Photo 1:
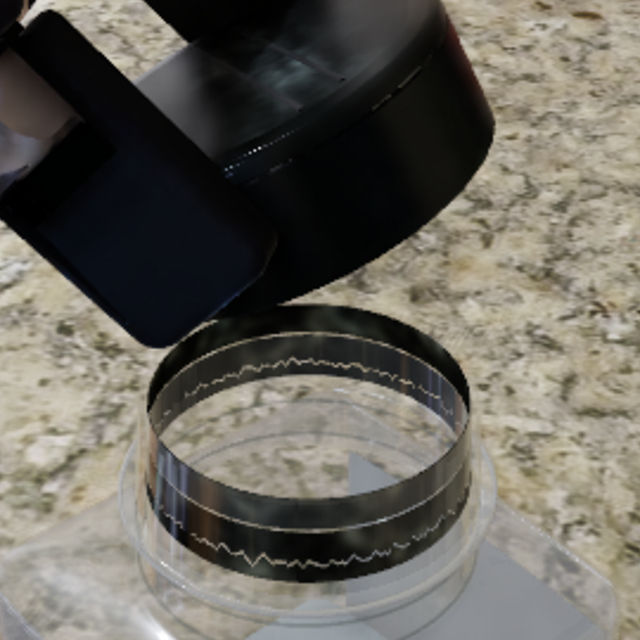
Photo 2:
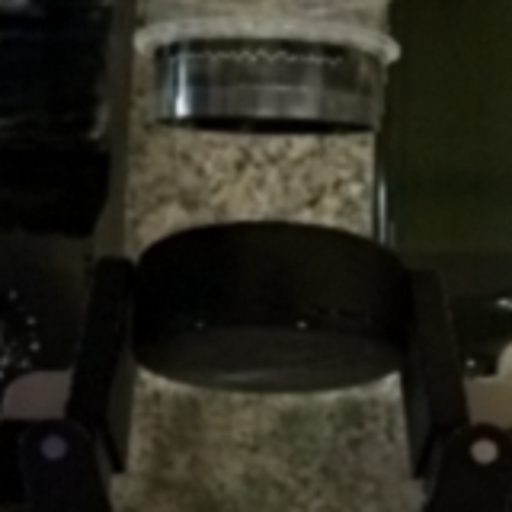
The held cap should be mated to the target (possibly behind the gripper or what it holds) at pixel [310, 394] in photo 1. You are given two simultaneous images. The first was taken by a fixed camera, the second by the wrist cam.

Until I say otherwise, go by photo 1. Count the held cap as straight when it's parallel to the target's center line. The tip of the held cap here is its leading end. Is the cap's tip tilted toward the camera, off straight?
Yes.

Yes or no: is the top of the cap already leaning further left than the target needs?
yes

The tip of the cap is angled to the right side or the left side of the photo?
It is angled to the right side.

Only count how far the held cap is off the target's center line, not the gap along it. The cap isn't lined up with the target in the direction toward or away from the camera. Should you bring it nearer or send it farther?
Nearer
